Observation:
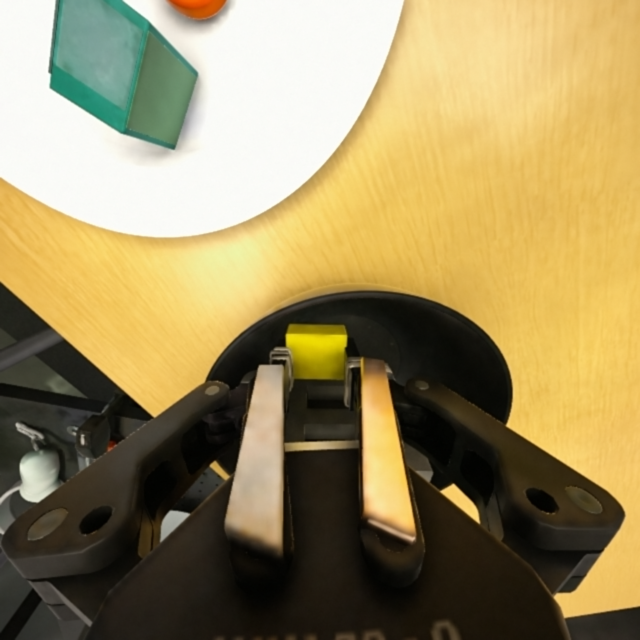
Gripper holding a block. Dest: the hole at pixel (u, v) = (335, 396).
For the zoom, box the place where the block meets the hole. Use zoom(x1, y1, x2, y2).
zoom(240, 300, 400, 460)
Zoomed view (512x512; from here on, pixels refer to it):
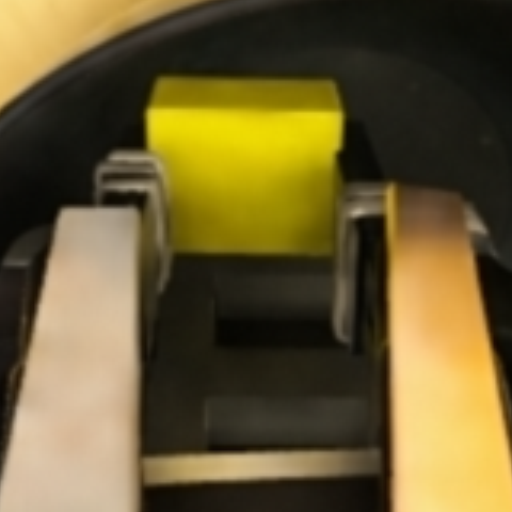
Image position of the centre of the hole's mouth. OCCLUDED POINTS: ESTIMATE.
[305, 309]
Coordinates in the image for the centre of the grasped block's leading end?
[245, 231]
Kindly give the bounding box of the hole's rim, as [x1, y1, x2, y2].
[209, 273, 407, 349]
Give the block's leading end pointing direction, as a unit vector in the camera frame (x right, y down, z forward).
[-0.02, 0.94, 0.35]
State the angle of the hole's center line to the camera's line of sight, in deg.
46
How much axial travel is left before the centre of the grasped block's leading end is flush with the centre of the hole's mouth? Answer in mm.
22.6 mm
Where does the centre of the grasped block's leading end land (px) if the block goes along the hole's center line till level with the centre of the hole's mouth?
[243, 321]
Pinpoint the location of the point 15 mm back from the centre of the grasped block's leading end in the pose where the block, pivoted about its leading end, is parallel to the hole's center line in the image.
[246, 164]
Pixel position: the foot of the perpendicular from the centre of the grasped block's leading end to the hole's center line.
[311, 220]
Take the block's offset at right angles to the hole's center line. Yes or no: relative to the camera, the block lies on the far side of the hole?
No
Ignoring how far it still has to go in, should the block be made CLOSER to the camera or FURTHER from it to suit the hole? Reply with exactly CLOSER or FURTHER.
FURTHER
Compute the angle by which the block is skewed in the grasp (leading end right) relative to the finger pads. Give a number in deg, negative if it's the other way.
-2
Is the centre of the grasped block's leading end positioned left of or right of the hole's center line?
left
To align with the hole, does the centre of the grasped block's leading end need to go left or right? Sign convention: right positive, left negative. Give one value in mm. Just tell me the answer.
12.4
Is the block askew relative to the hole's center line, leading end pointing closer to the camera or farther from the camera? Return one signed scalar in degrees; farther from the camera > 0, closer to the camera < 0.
-6
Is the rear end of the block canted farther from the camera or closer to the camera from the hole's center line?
farther
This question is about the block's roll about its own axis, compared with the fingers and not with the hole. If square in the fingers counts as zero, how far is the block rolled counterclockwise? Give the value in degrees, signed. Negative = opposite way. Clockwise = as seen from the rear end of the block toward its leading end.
-2
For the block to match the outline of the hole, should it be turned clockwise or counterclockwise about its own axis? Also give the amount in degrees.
0°
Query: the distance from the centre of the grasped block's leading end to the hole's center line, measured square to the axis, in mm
13.1
